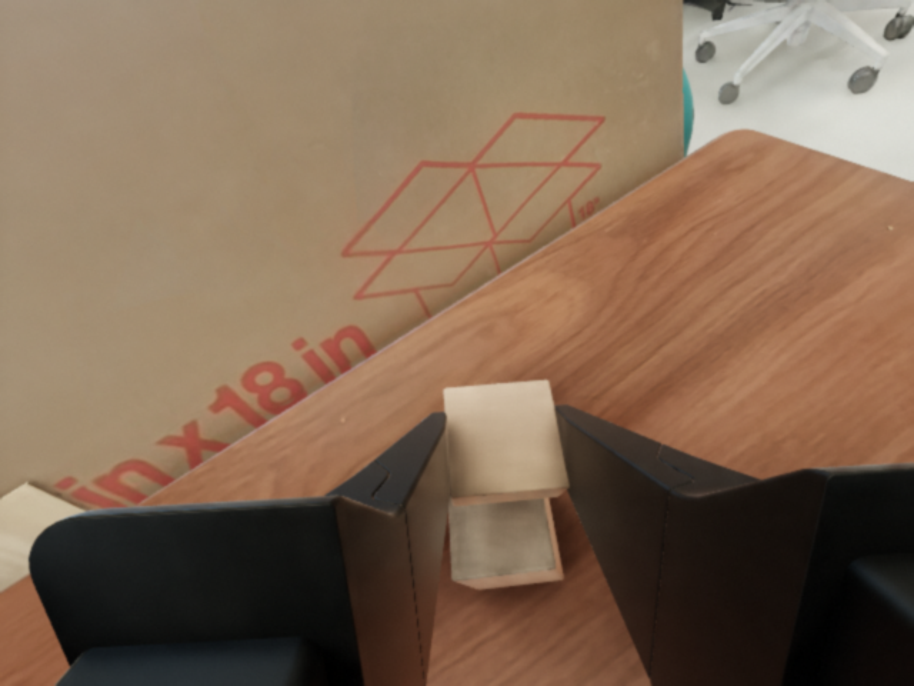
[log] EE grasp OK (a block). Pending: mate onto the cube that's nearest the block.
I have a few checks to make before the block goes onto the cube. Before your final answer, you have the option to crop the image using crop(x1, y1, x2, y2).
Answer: crop(330, 310, 640, 620)
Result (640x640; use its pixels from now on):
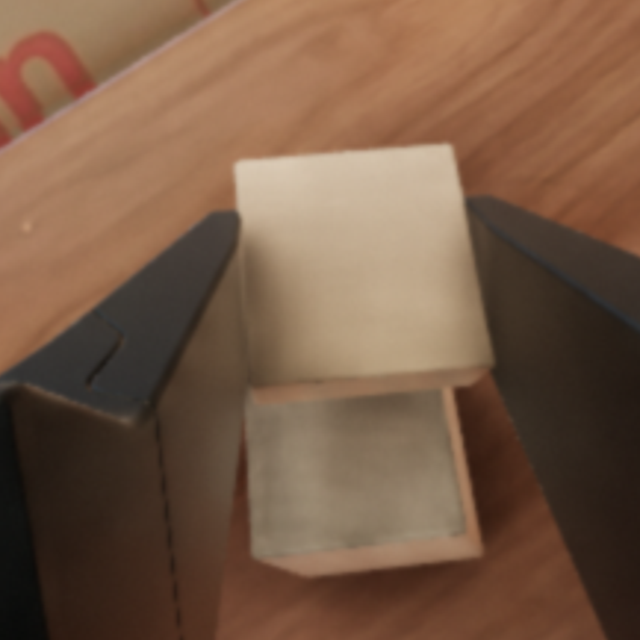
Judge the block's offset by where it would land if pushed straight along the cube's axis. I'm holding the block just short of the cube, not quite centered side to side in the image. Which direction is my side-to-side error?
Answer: Rightward.
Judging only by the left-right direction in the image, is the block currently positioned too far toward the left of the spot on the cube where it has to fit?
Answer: No
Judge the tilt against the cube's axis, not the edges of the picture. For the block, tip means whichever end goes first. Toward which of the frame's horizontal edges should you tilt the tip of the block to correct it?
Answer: Toward the bottom edge
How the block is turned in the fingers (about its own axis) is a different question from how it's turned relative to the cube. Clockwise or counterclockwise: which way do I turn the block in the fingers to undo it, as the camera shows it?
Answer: clockwise
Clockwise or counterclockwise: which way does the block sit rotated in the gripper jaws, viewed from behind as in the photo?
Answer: Counterclockwise
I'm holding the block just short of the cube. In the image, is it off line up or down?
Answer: up
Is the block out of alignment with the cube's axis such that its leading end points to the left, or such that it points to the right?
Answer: Left
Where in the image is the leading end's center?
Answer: [349, 288]
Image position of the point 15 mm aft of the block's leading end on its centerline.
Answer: [357, 257]
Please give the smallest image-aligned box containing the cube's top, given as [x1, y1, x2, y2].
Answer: [239, 310, 469, 560]
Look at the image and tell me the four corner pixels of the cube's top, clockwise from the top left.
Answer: [239, 338], [427, 310], [469, 538], [249, 560]
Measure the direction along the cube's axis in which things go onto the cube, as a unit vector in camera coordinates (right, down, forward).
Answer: [0.26, 0.56, 0.79]
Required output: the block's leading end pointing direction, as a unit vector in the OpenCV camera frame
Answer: [0.03, 0.49, 0.87]
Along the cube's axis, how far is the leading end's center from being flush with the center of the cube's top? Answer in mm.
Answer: 10.4 mm
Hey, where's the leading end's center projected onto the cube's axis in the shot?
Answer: [328, 411]
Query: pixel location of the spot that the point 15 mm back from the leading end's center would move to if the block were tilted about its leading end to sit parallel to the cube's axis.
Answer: [328, 246]
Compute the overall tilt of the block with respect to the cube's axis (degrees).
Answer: 15°
